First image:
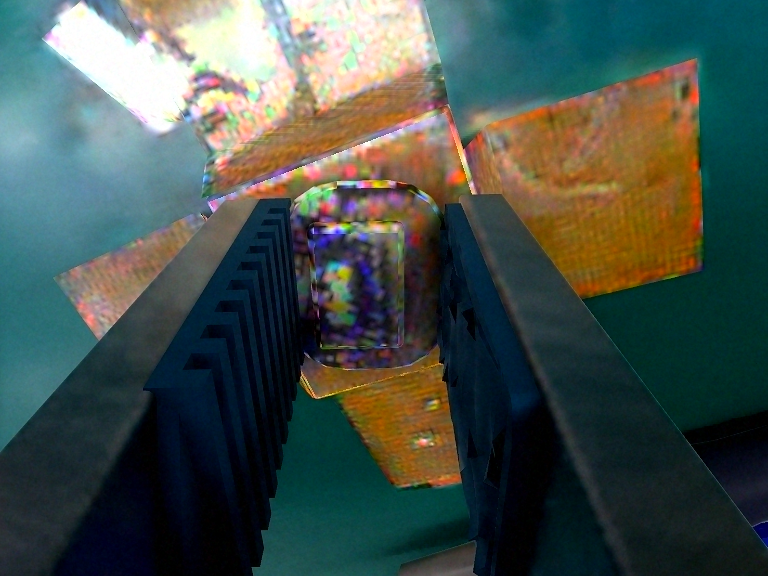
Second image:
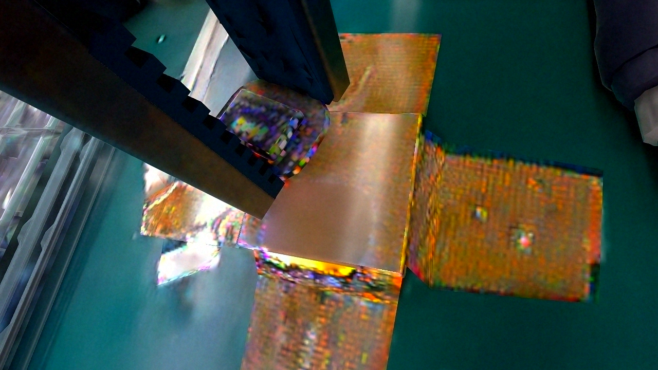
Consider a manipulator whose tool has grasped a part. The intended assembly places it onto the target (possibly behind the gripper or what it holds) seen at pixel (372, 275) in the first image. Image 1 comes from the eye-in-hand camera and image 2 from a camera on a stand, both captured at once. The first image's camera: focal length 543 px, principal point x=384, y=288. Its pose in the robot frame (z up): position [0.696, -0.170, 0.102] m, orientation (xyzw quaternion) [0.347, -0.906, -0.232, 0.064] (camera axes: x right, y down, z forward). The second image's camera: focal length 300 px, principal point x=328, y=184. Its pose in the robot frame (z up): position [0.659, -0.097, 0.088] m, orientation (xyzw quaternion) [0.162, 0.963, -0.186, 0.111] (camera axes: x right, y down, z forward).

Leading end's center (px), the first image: x=366, y=280
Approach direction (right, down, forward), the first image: [0.04, -0.47, 0.88]
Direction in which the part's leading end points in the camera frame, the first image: [-0.01, -0.44, 0.90]
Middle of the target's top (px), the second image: x=327, y=179
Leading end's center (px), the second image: x=267, y=127
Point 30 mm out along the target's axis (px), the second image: x=283, y=127
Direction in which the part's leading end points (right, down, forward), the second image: [0.27, 0.38, 0.89]
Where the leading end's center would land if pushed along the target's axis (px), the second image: x=301, y=163
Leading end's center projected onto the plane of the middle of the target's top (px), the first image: x=375, y=224

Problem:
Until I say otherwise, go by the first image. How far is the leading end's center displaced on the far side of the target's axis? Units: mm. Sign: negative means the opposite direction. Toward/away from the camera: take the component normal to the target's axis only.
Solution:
-9.9

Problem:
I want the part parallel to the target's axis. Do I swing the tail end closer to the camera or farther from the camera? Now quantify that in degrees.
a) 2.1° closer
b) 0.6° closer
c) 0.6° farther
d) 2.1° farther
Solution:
d

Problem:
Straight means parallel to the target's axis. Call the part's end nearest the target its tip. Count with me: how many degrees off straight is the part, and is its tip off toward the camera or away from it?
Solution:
2.1 degrees, away from the camera.

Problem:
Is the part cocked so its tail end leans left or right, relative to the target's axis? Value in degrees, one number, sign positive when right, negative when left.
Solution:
2.8

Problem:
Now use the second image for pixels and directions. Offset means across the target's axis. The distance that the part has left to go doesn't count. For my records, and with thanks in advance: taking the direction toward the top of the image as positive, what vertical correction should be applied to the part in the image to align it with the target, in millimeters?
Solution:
-5.9 mm

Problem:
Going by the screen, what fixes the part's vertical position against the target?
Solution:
Bring it lower
